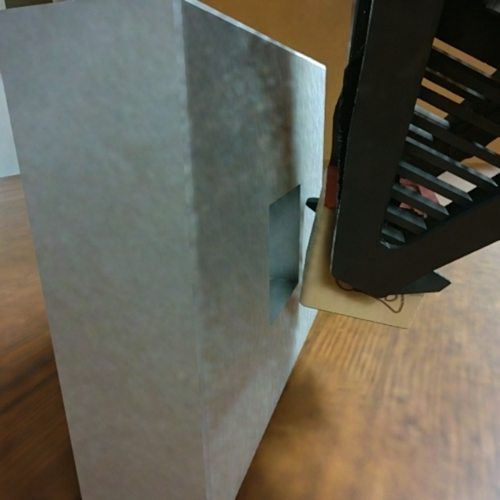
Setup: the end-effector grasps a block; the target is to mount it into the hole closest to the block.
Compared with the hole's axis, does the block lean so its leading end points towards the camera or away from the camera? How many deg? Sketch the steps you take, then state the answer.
If it were straight, the block would be seen about 79° from end-on
It's seen about 93° from end-on
Its rear end leans 93 - 79 = 14° away from the camera, so its leading end points towards the camera
So: towards, 14°
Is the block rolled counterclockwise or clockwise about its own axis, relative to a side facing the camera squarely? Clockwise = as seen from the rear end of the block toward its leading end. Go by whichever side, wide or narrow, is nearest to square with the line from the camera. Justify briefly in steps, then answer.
Across its leading end, its midline runs from [302, 275] to [325, 182]
Square to the camera, that would run from [301, 284] to [324, 178]
So it's rolled about 28° counterclockwise
So: counterclockwise
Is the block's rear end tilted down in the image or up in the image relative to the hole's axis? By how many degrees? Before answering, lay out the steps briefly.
Leading end at [313, 231]
10 mm back along its center line: [348, 239]
If it were straight, that would be at [349, 234]
The difference has a component of 4.6 px down in the image
At about 3.66 px/mm, that's 4.6 / 3.66 = 1.3 mm
Its rear end leans asin(1.3 / 10) = 7° that way, so its leading end points up in the image
So: down, 7°
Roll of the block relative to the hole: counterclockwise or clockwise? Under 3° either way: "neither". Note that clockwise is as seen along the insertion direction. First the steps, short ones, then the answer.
Across its leading end, its midline runs from [302, 275] to [325, 182]
Matched to the hole, that would run from [301, 280] to [325, 179]
So it's rolled about 11° counterclockwise
So: counterclockwise
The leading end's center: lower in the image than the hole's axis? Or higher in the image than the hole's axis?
higher
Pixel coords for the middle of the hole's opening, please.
[286, 250]
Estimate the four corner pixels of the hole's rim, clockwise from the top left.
[269, 205], [300, 183], [298, 282], [269, 329]
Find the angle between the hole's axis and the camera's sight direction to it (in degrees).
76°
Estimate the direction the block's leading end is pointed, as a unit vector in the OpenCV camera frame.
[-0.97, -0.21, 0.09]
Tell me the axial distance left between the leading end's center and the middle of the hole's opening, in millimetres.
6.3 mm
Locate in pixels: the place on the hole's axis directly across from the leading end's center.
[309, 252]
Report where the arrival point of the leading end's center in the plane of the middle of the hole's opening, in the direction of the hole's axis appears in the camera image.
[291, 230]
